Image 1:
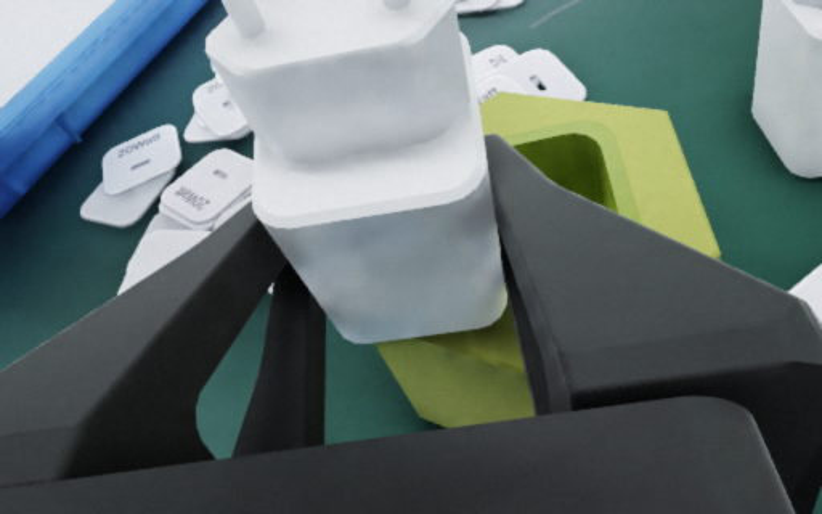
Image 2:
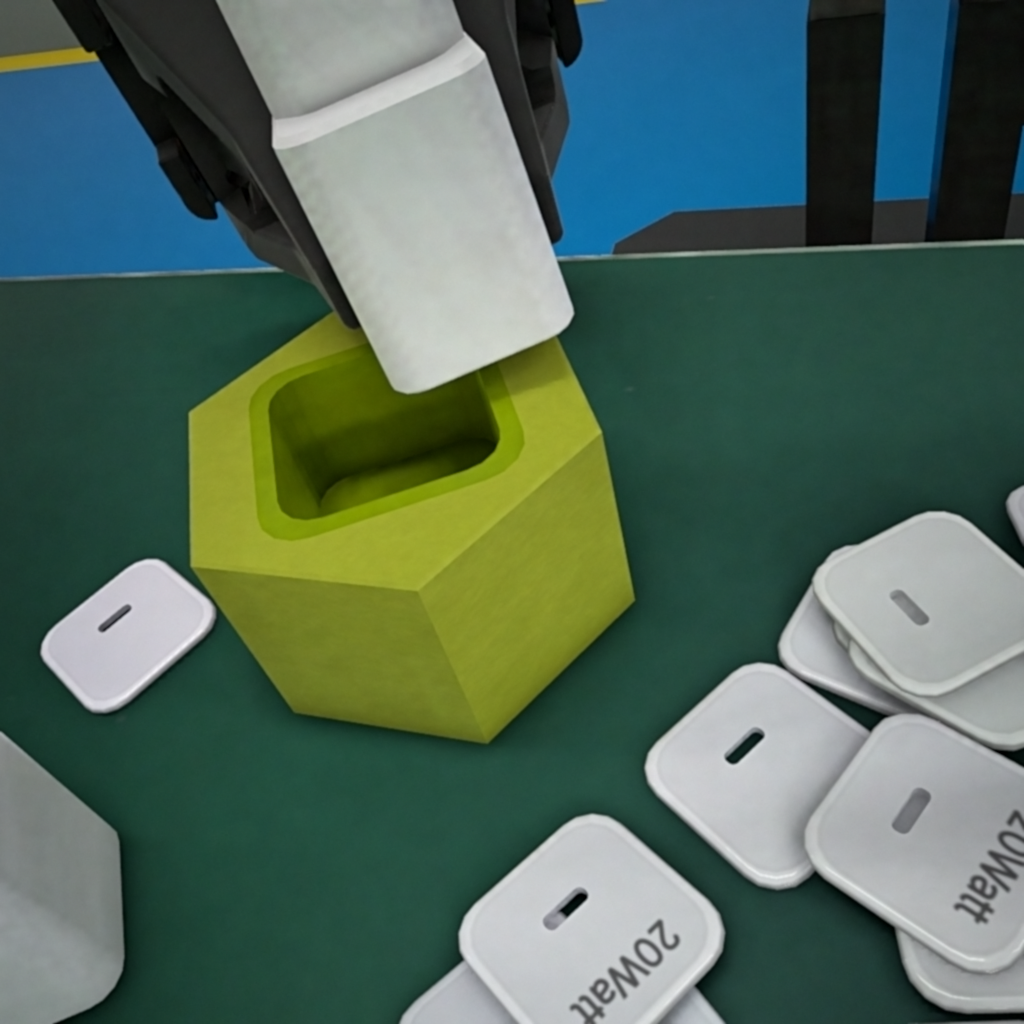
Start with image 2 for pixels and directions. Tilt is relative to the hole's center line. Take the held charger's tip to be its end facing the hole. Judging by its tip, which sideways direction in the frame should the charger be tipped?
Left
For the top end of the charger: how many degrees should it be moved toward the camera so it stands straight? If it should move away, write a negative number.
+10.3°
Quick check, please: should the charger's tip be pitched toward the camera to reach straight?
No
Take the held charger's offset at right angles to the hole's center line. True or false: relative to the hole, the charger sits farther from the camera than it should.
True
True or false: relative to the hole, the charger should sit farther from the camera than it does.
False
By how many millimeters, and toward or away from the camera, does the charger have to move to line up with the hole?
11 mm toward the camera.
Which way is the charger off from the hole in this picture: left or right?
right
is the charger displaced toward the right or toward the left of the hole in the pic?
toward the right
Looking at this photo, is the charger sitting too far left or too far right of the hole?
It's sitting too far right.
